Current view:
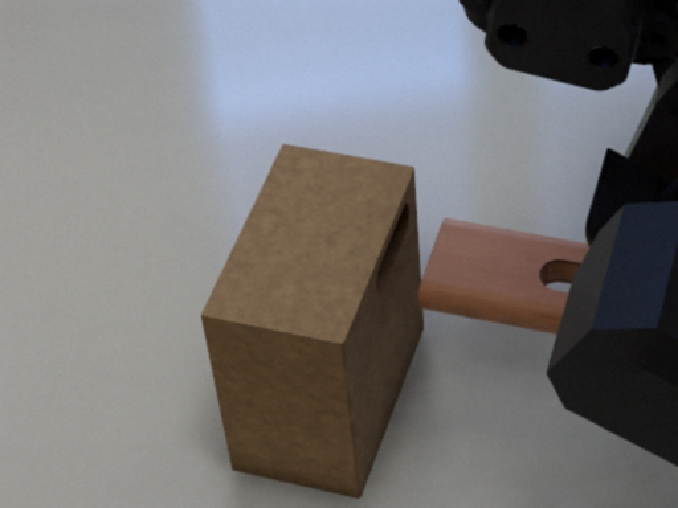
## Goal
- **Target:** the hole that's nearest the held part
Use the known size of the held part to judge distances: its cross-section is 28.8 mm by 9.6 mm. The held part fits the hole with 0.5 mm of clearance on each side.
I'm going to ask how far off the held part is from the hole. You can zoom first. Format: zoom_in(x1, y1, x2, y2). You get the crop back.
zoom_in(310, 90, 620, 400)
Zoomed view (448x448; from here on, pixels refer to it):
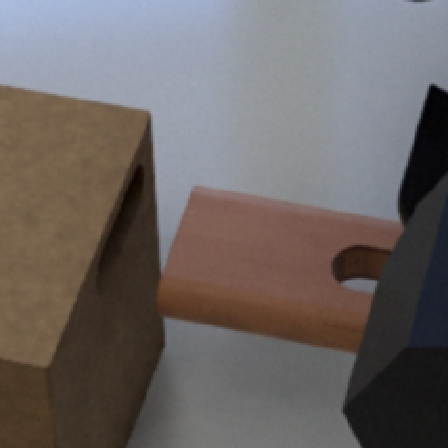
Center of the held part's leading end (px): [177, 249]
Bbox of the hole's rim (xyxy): [96, 163, 143, 298]
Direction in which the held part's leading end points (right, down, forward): [-0.95, -0.18, 0.25]
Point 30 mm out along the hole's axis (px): [278, 260]
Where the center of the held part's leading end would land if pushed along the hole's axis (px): [126, 240]
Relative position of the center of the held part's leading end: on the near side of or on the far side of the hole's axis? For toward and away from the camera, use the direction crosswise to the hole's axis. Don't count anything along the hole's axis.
Far side
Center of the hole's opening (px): [120, 230]
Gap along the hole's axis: 9.9 mm
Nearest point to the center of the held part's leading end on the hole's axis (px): [171, 239]
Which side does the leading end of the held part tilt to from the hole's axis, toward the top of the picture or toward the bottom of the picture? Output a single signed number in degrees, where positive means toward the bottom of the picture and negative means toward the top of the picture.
0
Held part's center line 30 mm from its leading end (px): [335, 279]
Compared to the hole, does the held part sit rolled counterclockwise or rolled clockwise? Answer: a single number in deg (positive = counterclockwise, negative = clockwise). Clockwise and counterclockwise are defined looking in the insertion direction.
2
